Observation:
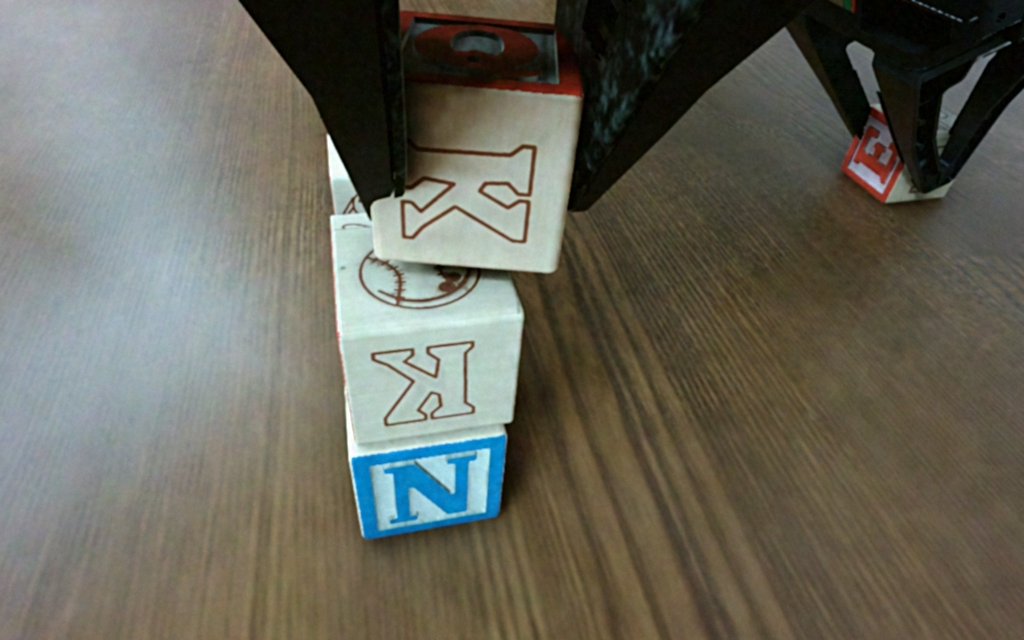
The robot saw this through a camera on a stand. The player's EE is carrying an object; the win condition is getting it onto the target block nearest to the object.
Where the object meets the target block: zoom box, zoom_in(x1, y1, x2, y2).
zoom_in(310, 40, 740, 470)
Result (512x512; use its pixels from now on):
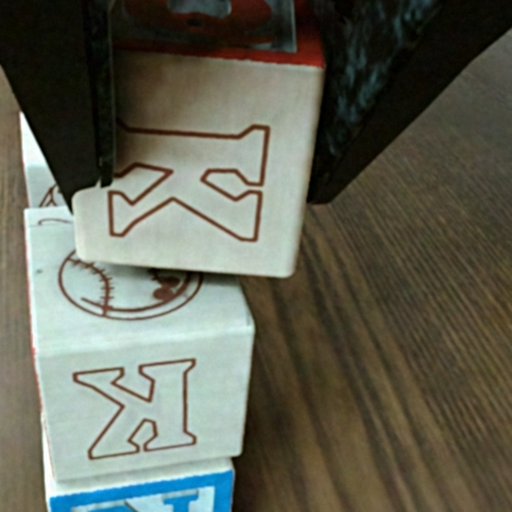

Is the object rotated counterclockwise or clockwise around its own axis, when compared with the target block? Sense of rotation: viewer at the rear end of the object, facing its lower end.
Clockwise

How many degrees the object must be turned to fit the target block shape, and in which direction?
15.4° counterclockwise

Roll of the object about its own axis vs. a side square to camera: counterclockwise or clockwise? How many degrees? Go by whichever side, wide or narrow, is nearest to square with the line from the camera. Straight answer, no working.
Clockwise, 3.0 degrees

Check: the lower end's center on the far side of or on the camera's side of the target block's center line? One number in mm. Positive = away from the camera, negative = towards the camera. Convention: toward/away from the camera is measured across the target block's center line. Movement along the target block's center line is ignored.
6.6

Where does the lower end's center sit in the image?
(193, 212)

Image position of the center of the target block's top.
(132, 269)

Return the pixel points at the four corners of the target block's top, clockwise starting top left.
(22, 221), (212, 207), (257, 324), (30, 350)

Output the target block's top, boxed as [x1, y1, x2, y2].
[22, 207, 257, 350]

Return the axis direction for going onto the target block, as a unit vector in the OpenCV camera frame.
[-0.07, 0.74, 0.67]

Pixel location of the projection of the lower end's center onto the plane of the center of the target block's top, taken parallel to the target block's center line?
(192, 244)
